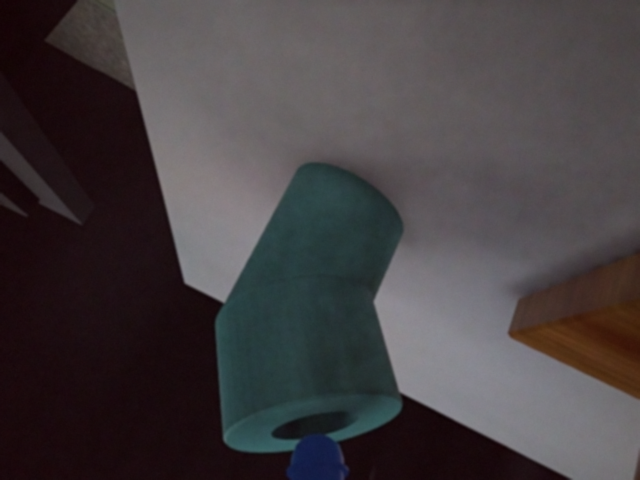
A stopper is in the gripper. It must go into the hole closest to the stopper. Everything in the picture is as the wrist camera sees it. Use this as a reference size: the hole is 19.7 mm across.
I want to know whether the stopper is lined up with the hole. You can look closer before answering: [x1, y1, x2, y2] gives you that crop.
[220, 300, 400, 480]
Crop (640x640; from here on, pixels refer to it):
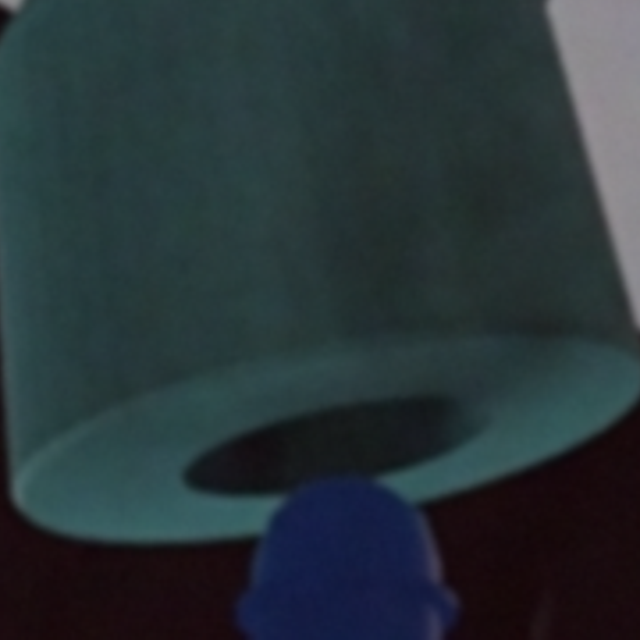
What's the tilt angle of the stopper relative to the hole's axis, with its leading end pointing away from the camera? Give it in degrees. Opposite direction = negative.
10
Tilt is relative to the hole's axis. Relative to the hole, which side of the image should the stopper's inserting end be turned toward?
Left
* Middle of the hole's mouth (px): (339, 449)
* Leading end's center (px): (344, 500)
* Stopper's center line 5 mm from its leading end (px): (346, 584)
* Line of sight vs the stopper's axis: 68 deg
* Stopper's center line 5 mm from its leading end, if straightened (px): (360, 587)
